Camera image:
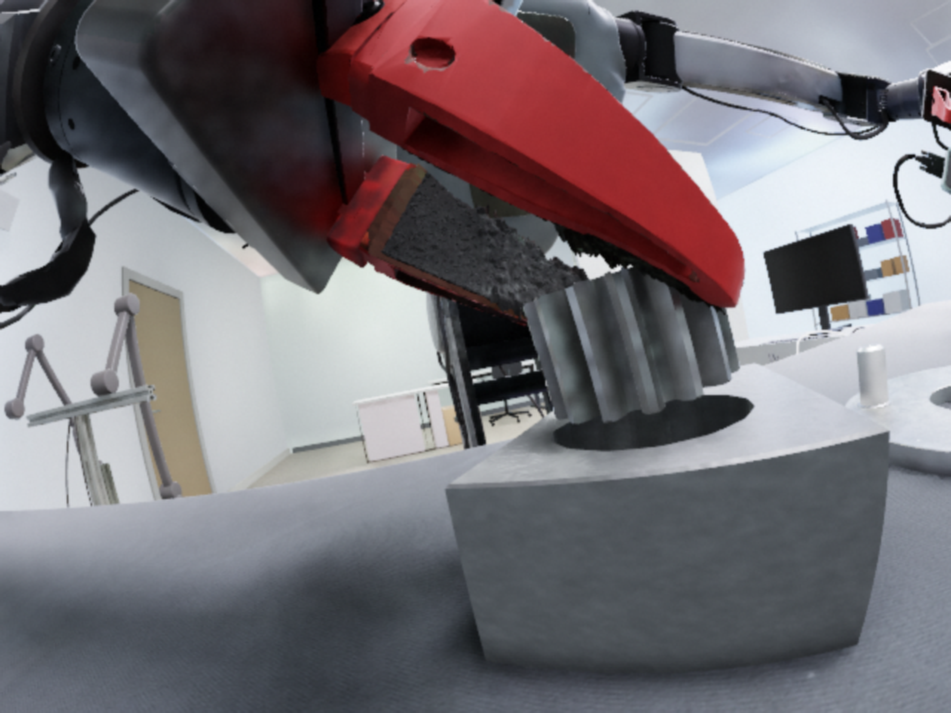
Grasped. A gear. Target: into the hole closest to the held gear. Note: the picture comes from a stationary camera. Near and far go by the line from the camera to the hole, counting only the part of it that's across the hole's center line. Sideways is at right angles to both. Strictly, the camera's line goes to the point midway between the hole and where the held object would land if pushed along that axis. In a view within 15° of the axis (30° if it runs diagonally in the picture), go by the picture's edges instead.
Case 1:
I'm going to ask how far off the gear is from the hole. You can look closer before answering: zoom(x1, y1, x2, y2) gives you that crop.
zoom(470, 200, 850, 580)
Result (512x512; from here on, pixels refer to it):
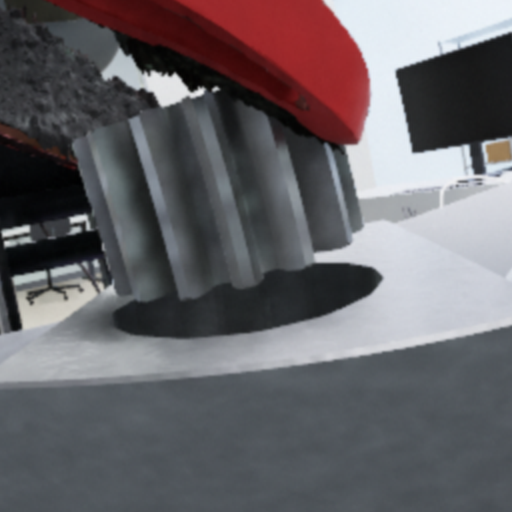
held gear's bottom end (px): [238, 255]
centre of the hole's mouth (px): [245, 294]
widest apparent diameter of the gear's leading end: 256 px
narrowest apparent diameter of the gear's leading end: 56 px
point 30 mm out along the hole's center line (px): [213, 112]
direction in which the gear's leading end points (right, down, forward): [0.29, 0.96, 0.01]
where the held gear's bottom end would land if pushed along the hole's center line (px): [244, 294]
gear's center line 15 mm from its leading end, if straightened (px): [223, 164]
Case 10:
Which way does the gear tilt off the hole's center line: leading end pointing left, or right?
right
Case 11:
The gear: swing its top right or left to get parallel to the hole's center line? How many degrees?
5° right
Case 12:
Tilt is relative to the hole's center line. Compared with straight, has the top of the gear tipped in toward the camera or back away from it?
It has tipped 4 degrees in toward the camera.
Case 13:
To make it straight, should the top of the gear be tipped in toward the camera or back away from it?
It should be tipped 4 degrees back away from the camera.
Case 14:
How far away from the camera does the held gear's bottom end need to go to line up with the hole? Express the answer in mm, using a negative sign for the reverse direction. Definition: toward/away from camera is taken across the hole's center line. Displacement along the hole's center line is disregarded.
0
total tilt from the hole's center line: 6°
